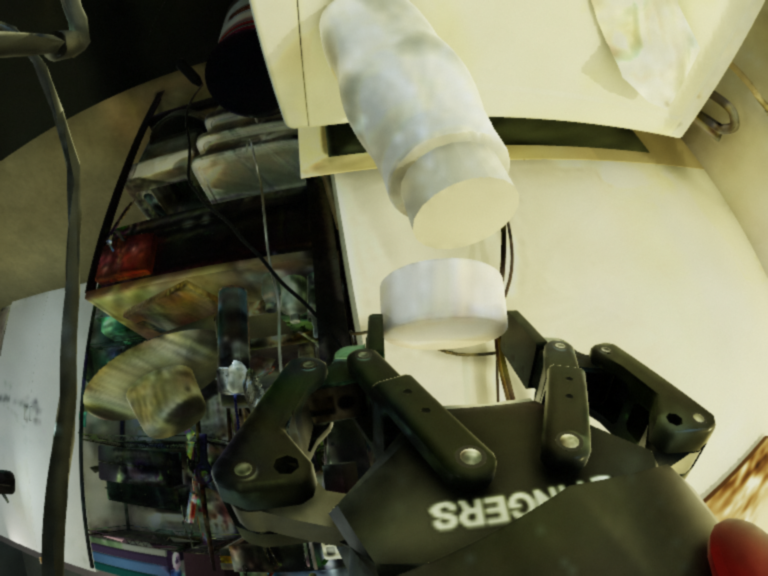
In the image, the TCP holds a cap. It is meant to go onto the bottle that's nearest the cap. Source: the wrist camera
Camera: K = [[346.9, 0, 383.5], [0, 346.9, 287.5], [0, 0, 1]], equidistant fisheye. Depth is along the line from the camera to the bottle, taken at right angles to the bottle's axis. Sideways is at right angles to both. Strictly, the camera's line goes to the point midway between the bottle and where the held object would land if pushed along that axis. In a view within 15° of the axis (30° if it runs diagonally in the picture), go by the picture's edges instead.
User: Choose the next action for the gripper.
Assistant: Tilt the cap's back end 12.1 deg to the right, pivoting on its leading end. Shift the cap 24 mm to the right and 16 mm nearer to the camera. Then push it straight on.
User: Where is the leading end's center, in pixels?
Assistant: [441, 285]
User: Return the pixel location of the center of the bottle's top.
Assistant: [467, 217]
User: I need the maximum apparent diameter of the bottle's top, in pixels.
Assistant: 112
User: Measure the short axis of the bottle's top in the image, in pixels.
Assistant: 62
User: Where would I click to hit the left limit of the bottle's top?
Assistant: [414, 236]
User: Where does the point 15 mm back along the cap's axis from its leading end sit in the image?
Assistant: [443, 313]
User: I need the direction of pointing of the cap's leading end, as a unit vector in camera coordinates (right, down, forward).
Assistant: [-0.01, -0.92, 0.39]
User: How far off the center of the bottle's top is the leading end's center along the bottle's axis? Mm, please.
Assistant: 22 mm
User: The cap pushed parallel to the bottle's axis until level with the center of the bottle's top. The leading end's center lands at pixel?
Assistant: [429, 248]
